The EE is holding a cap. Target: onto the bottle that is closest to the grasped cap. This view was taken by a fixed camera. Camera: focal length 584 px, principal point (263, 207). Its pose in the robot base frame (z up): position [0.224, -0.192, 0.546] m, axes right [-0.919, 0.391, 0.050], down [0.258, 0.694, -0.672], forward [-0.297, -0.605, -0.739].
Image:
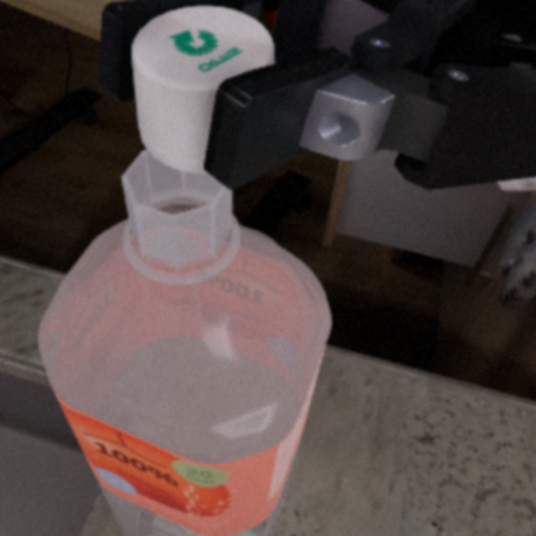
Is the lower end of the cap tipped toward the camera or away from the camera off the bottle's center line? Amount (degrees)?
Away, 2.7°
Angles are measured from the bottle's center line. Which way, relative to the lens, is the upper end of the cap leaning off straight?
Toward the lens
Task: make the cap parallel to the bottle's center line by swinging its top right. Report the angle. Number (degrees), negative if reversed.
+2.1
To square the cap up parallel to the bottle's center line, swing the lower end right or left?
Left
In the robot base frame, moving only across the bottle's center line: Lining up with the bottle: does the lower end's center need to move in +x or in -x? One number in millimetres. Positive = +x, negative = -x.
+9.3
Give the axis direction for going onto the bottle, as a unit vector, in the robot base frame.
[0.00, 0.00, -1.00]
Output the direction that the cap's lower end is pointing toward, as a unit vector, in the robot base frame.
[-0.05, -0.03, -1.00]
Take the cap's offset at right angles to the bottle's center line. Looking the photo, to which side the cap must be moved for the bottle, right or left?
Left
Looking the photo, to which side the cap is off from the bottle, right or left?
Right
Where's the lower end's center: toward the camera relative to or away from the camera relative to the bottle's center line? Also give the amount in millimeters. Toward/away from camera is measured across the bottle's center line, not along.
Away, 4.6 mm
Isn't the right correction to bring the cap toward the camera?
Yes
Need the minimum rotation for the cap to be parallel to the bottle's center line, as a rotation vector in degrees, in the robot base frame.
[2, -3, 0]
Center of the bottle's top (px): (177, 177)
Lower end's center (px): (208, 124)
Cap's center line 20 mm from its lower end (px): (203, 55)
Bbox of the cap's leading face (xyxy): [140, 82, 276, 174]
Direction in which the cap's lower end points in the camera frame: [-0.02, 0.63, 0.77]
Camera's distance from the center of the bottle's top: 14.7 cm
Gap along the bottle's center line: 12.7 mm
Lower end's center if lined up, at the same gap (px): (174, 138)
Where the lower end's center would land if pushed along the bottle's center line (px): (209, 163)
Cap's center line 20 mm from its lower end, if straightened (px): (207, 52)
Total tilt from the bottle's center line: 3.4°
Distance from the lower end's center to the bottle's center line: 9.5 mm
